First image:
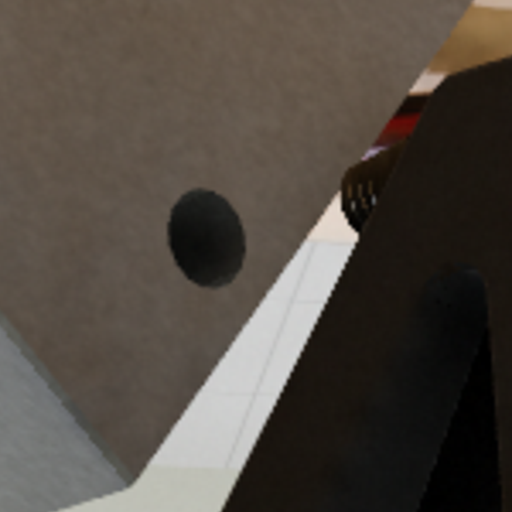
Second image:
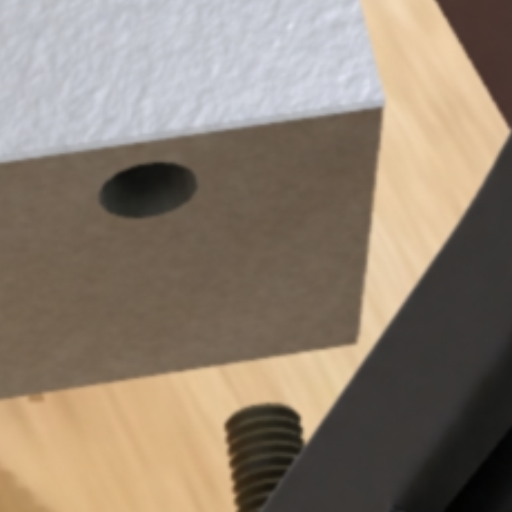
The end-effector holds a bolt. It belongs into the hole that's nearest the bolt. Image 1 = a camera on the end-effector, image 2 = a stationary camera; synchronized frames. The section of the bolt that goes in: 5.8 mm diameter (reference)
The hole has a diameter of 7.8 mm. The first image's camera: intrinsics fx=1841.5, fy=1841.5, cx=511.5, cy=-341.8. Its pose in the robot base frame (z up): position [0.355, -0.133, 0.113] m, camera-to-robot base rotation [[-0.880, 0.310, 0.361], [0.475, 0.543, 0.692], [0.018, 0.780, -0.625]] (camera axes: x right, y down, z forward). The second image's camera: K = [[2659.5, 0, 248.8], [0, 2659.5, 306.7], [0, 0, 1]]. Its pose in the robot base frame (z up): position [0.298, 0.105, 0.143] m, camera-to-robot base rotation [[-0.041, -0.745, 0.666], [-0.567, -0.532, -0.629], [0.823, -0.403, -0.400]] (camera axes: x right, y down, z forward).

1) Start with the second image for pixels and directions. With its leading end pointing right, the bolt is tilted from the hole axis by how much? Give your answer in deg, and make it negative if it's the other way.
4
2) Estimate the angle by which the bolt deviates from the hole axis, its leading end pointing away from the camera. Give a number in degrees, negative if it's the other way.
-3
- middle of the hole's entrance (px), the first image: (207, 238)
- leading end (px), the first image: (366, 205)
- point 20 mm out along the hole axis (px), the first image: (380, 164)
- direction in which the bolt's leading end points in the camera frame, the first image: [-0.72, 0.50, 0.48]
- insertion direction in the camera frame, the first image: [-0.73, 0.44, 0.53]
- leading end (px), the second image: (261, 417)
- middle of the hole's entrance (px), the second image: (148, 190)
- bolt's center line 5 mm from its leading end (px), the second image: (270, 478)
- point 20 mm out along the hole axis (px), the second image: (192, 413)
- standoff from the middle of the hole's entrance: 21.4 mm
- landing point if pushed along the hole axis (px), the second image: (211, 179)
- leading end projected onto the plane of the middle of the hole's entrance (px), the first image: (176, 283)
